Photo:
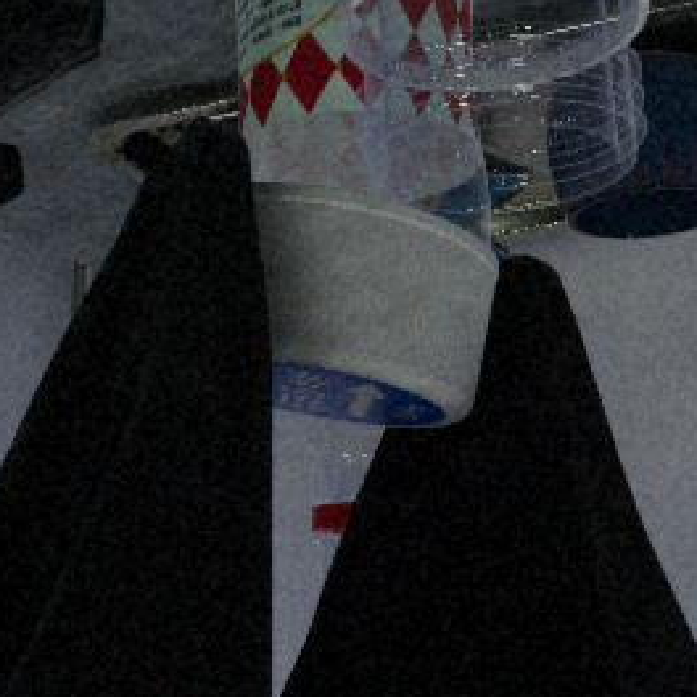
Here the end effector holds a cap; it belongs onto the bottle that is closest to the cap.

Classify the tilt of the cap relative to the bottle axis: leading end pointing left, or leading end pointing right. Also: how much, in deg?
12° right
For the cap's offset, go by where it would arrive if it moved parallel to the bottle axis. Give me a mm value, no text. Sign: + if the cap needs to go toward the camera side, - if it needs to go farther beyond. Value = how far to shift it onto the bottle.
2.4
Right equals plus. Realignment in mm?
15.0 mm
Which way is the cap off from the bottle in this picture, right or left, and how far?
Left, 15.0 mm
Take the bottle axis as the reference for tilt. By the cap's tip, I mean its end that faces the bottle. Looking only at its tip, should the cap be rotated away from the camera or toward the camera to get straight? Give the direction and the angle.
Toward the camera, 2°
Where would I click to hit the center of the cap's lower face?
x=341, y=244
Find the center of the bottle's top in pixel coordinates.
x=497, y=173
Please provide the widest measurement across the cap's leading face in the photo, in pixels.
318
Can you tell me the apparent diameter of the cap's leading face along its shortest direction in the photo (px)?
97
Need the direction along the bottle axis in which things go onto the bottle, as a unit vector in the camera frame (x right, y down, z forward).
[-0.03, -0.97, 0.25]
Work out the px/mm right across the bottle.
10.8
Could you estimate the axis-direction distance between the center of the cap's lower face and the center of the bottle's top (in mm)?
5.4
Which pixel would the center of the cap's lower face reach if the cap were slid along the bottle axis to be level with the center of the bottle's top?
x=339, y=191
